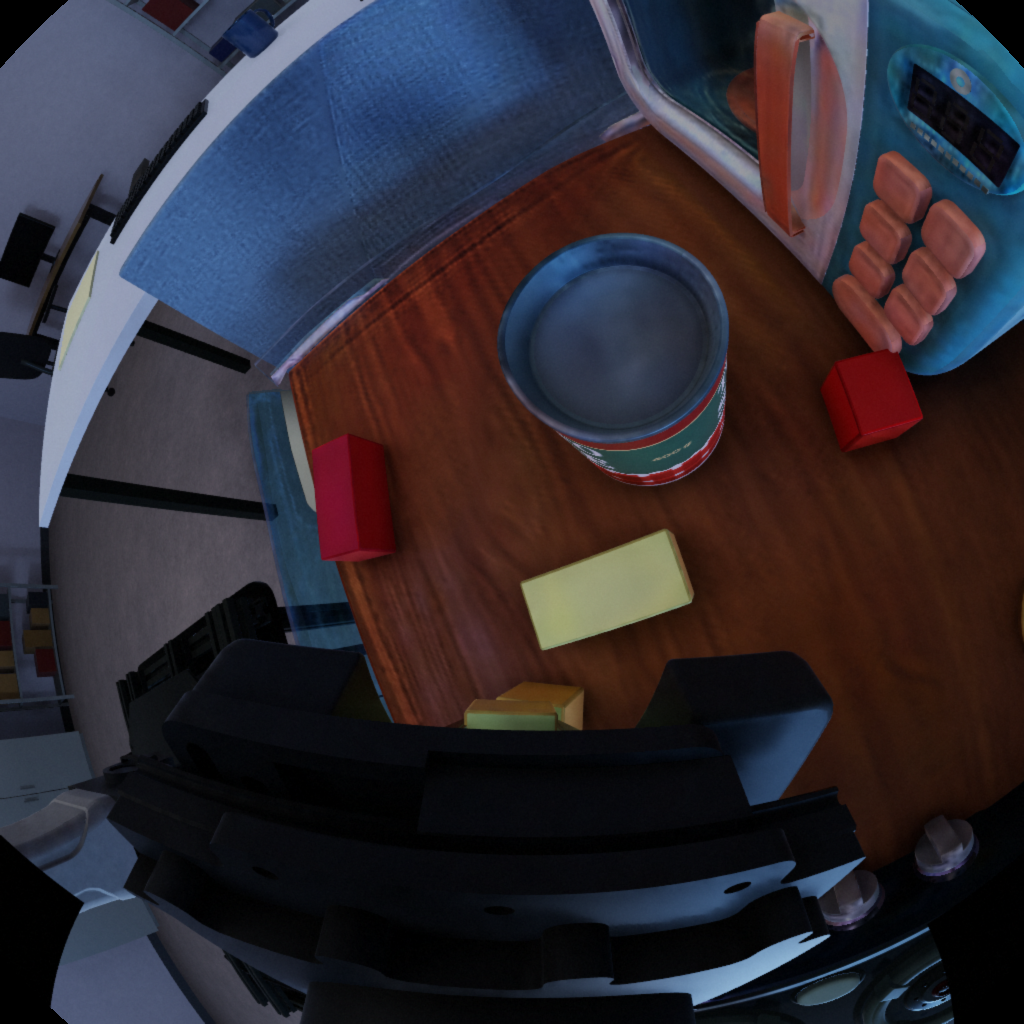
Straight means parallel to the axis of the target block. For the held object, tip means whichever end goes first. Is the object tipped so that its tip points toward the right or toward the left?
Its tip points toward the left.

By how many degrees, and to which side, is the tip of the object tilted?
24° to the left

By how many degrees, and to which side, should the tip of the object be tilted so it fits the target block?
24° to the right

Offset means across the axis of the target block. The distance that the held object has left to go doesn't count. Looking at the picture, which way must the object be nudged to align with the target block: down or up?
Down

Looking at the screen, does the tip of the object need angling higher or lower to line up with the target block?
Higher

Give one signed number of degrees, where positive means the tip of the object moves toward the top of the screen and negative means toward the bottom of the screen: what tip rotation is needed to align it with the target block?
9
